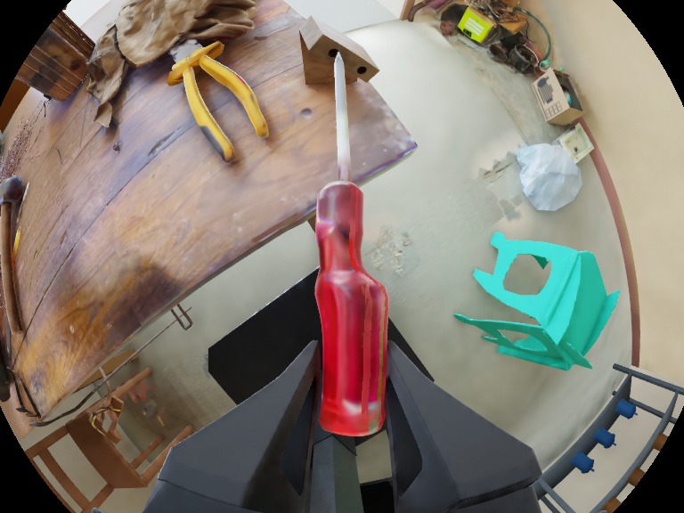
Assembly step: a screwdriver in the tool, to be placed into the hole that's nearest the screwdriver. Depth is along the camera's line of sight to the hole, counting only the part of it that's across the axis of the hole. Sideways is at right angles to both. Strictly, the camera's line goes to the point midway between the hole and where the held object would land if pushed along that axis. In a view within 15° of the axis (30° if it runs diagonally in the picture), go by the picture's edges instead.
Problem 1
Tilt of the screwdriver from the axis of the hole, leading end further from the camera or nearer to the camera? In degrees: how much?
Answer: Nearer, 1 degree
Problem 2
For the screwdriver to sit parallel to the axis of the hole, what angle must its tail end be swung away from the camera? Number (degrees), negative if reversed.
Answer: -1
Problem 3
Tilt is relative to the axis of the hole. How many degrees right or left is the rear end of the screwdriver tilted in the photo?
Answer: 16° left.
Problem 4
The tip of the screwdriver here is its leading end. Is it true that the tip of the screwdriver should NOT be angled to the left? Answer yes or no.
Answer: no
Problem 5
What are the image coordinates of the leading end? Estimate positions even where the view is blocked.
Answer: (338, 53)
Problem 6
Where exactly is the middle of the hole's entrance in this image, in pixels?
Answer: (333, 53)
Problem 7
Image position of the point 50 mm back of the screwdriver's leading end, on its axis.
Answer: (339, 108)
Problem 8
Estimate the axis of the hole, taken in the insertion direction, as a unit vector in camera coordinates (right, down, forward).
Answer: [-0.27, -0.93, 0.25]
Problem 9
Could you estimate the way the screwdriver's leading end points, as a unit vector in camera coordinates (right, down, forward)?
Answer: [-0.02, -0.99, 0.15]
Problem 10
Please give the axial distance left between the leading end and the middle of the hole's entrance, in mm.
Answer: 1.8 mm
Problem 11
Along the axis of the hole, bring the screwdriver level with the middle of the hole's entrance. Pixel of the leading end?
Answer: (337, 51)
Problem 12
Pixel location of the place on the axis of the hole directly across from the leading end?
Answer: (334, 54)
